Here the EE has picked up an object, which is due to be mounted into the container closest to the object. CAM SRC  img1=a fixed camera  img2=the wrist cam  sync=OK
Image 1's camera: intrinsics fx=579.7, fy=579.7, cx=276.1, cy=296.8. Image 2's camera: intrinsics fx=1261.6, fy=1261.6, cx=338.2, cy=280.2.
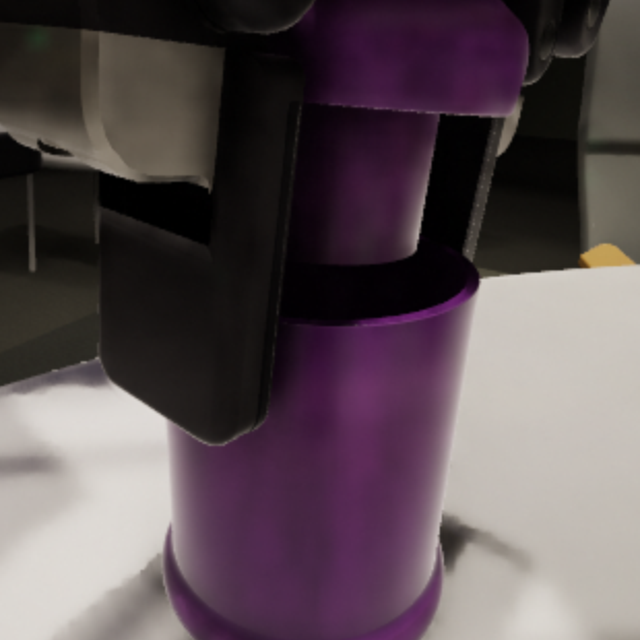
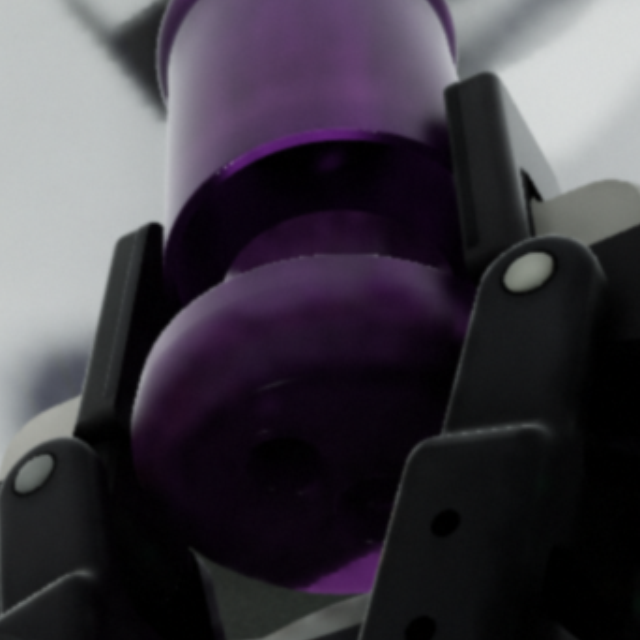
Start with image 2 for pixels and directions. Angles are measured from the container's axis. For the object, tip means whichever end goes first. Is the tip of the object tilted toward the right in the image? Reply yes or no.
yes

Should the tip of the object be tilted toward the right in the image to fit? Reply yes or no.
no

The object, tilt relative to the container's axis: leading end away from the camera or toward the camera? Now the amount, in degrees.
0°

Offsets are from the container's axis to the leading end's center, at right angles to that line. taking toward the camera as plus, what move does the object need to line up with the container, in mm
+2.3 mm
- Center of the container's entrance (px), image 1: (316, 259)
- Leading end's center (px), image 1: (309, 232)
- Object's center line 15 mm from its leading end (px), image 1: (321, 118)
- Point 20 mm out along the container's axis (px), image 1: (323, 104)
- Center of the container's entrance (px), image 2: (336, 273)
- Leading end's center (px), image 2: (339, 304)
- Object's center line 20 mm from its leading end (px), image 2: (342, 423)
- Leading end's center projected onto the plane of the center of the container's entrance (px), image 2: (337, 287)
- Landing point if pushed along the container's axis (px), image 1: (308, 254)

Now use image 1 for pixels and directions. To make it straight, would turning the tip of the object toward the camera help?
No
